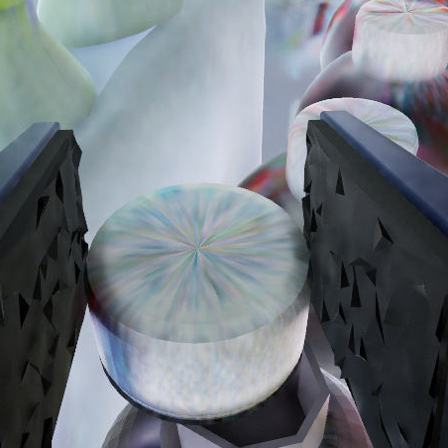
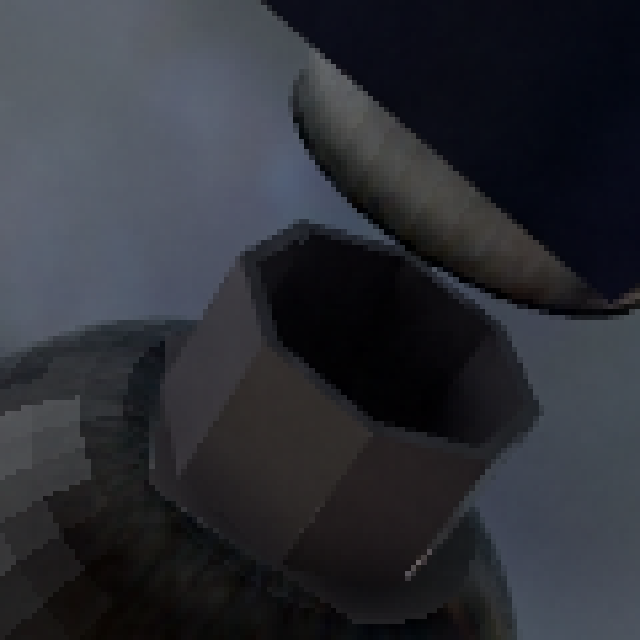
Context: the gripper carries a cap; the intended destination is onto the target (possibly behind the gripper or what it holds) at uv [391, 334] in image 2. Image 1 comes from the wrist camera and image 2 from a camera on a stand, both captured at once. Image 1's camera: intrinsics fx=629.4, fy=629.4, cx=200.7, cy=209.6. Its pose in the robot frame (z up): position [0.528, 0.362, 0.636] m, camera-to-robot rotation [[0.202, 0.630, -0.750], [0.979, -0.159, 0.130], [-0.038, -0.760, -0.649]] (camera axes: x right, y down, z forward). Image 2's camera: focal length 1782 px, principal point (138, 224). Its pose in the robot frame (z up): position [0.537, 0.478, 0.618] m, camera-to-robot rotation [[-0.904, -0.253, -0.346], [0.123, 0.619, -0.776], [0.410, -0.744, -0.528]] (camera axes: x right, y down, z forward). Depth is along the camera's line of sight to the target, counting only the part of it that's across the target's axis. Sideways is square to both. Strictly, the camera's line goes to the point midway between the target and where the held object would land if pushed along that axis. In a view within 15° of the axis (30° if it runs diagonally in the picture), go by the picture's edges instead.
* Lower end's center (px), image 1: (200, 331)
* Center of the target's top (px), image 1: (248, 381)
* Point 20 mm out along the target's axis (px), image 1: (250, 301)
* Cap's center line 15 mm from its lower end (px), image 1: (197, 265)
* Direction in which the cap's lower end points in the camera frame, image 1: [0.03, 0.75, 0.67]
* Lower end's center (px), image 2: (475, 177)
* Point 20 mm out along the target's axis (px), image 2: (526, 136)
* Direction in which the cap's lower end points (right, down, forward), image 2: [-0.39, 0.75, 0.53]
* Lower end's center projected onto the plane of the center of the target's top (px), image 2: (402, 285)
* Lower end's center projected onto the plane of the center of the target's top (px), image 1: (203, 374)
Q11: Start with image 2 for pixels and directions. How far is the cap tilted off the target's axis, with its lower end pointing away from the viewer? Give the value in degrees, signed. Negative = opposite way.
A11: 1
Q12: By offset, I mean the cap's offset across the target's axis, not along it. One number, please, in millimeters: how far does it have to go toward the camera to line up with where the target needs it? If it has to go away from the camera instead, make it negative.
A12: +7.5 mm
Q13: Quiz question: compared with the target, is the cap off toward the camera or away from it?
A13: Away from it
